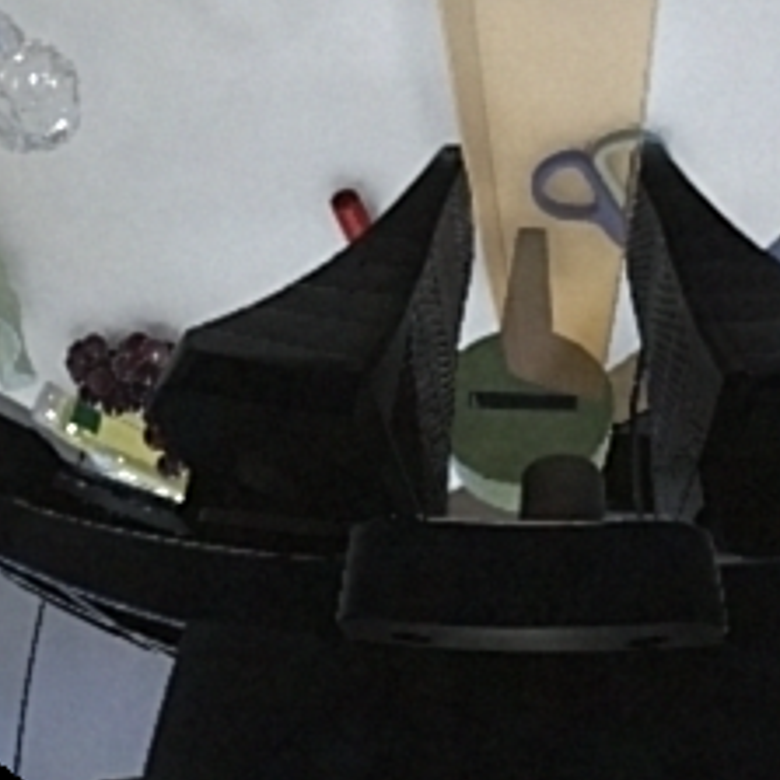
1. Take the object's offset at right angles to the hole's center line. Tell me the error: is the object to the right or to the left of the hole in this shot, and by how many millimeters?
To the right, 9.9 millimeters
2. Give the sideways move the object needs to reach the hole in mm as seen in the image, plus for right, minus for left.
-9.9 mm
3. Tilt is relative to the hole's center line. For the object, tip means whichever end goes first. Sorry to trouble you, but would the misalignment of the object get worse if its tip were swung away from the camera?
Yes
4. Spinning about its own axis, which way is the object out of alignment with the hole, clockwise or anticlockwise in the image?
It's out clockwise.
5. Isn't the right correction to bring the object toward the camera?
No
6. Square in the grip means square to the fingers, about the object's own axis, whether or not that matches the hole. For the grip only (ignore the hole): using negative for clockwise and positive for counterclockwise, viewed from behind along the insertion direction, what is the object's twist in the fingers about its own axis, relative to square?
-19°
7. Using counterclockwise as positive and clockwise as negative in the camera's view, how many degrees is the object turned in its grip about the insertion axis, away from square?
-19°
